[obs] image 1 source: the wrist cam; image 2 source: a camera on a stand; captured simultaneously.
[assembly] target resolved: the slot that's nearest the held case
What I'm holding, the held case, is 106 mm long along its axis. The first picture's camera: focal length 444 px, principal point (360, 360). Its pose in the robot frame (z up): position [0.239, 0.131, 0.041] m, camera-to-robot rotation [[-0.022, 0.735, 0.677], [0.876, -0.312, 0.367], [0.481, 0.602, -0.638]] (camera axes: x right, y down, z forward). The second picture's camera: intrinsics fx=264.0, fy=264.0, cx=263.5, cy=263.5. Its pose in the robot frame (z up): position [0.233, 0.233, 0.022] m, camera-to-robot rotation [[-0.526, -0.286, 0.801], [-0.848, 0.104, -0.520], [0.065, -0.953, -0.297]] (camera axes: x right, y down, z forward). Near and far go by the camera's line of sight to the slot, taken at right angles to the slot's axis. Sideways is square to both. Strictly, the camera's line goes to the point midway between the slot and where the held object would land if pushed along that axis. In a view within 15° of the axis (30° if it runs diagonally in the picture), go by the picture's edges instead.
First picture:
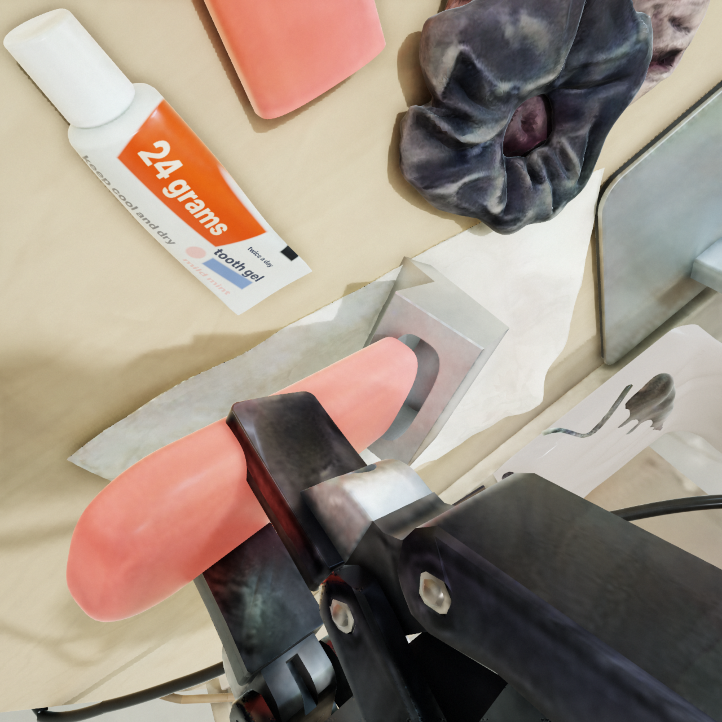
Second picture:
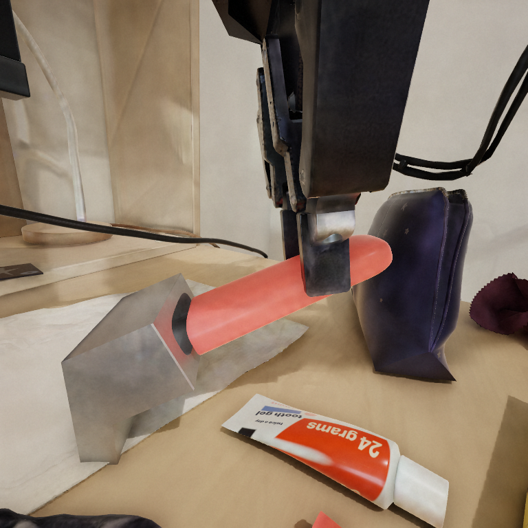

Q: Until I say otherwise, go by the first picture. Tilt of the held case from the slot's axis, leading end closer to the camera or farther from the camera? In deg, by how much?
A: 0°
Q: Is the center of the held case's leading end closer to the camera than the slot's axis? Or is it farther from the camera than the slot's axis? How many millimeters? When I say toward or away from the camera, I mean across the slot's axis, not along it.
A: Farther, 4.8 mm
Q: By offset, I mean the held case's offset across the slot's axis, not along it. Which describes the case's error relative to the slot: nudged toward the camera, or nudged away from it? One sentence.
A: It's nudged away from the camera.
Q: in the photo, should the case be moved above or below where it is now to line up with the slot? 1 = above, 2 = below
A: 2
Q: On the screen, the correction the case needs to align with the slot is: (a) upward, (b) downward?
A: (b) downward
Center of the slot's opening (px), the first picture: (398, 390)
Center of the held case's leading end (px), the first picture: (381, 390)
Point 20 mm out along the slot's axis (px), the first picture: (373, 408)
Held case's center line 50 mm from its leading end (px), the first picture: (297, 445)
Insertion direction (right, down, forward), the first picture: [0.49, -0.23, 0.84]
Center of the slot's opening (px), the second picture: (186, 320)
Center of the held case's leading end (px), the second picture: (196, 322)
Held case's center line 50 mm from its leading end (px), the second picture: (282, 286)
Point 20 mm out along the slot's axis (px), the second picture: (221, 304)
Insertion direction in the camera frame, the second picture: [-0.92, 0.39, 0.02]
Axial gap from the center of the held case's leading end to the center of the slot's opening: 2.7 mm
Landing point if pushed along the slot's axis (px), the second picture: (191, 324)
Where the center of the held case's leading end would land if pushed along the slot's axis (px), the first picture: (384, 388)
